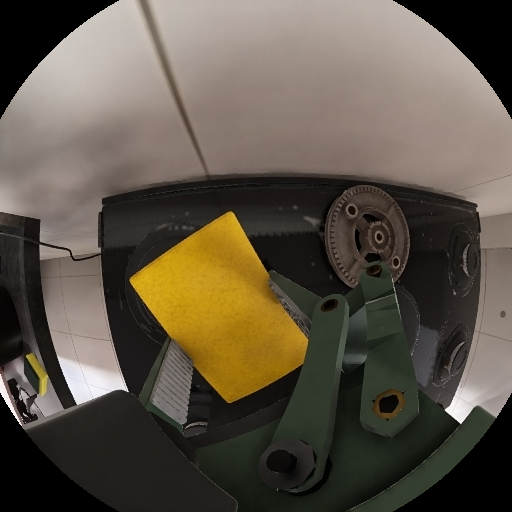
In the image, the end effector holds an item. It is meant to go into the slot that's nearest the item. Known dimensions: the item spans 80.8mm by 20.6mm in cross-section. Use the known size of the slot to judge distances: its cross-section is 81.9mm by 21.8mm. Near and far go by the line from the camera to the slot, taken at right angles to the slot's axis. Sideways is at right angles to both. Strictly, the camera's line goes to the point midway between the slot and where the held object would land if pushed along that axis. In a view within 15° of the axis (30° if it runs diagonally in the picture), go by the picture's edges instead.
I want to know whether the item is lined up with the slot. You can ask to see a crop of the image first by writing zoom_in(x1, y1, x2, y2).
zoom_in(130, 170, 390, 430)
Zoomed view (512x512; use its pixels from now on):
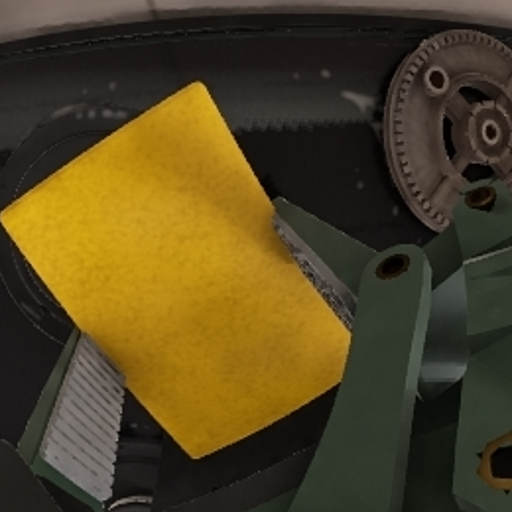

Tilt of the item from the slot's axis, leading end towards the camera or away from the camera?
Away

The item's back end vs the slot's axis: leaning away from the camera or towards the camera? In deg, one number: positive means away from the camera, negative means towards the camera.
-5

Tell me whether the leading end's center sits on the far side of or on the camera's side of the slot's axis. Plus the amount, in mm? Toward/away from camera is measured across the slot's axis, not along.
6.7 mm to the far side

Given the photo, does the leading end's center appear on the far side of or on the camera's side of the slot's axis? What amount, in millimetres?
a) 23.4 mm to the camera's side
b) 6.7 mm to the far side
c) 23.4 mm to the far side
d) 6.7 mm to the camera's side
b

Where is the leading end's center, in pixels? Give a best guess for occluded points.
(277, 404)

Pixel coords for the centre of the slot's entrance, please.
(295, 461)

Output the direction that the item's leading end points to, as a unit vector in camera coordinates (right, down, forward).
[0.52, 0.85, 0.12]

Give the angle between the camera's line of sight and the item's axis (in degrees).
53

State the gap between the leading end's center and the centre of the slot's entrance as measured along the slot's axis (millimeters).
24.8

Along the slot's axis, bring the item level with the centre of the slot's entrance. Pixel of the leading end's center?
(307, 440)

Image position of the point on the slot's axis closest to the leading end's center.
(263, 426)
